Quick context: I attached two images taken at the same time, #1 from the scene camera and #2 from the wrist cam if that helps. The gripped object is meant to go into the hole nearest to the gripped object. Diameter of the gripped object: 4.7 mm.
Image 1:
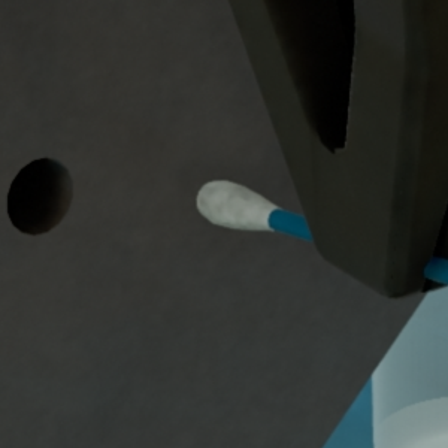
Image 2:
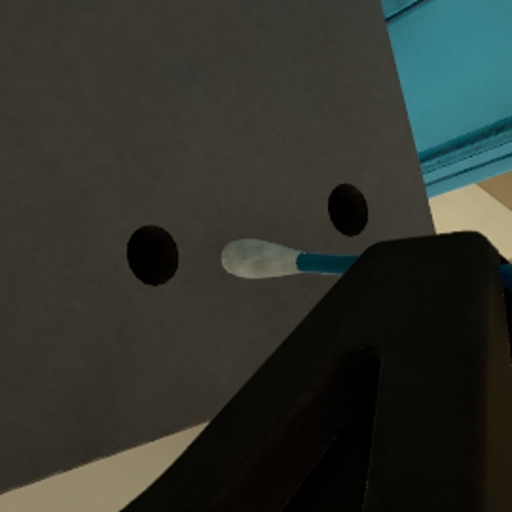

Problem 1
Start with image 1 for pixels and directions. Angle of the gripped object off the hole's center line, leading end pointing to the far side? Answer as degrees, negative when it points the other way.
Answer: +10
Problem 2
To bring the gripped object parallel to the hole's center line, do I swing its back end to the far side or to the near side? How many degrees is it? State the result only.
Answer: 10° to the far side
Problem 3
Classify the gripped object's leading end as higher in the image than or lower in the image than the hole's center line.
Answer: Higher
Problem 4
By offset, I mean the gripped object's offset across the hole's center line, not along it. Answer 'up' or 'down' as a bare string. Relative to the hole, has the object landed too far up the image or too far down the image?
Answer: up
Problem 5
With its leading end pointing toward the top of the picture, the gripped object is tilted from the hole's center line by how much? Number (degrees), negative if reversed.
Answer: -3
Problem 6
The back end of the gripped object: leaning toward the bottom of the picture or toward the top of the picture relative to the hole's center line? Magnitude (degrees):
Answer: 3° up
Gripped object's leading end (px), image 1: [206, 197]
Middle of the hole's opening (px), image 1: [40, 196]
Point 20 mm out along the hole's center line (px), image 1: [144, 245]
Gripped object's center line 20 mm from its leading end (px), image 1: [305, 228]
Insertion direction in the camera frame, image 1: [-0.60, -0.26, 0.76]
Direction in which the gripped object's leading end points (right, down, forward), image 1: [-0.50, -0.15, 0.85]
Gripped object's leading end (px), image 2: [226, 256]
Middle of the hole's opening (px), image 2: [153, 255]
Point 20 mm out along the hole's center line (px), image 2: [233, 235]
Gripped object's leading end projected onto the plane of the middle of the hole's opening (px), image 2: [117, 281]
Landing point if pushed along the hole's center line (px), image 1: [62, 134]
